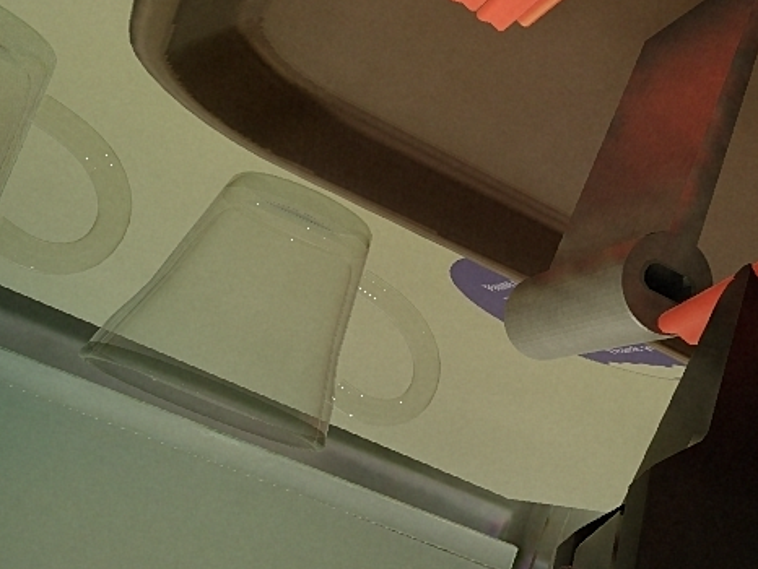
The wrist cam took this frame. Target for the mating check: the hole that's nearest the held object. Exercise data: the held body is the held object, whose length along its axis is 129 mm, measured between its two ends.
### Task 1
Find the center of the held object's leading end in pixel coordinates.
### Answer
(679, 328)

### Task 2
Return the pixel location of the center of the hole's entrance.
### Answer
(668, 283)

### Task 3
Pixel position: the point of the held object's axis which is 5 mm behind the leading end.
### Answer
(696, 320)

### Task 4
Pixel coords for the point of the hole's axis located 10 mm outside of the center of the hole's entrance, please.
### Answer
(703, 273)

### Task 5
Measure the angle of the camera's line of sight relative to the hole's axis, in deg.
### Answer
28

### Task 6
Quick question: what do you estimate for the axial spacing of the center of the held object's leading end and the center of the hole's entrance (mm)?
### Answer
2

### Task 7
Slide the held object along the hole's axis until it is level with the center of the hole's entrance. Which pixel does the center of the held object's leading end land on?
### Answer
(672, 330)

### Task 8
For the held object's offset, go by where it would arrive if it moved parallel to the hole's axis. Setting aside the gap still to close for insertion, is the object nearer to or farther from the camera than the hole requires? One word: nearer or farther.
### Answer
nearer

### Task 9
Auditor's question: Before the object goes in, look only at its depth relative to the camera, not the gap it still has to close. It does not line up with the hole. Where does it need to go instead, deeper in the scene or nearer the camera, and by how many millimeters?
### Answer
Deeper in the scene, 1 mm

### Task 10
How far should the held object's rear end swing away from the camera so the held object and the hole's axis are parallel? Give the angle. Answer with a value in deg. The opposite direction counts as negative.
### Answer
0

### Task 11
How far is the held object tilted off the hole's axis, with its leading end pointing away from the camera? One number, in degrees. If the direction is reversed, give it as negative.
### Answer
0

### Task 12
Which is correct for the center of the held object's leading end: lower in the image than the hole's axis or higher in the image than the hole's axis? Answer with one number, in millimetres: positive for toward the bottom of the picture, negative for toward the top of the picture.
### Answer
6

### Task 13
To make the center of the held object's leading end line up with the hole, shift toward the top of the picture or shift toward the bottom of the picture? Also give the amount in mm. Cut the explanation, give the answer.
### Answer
6 mm up

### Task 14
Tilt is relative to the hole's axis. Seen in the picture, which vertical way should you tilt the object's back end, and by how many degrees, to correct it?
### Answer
Down, 7°
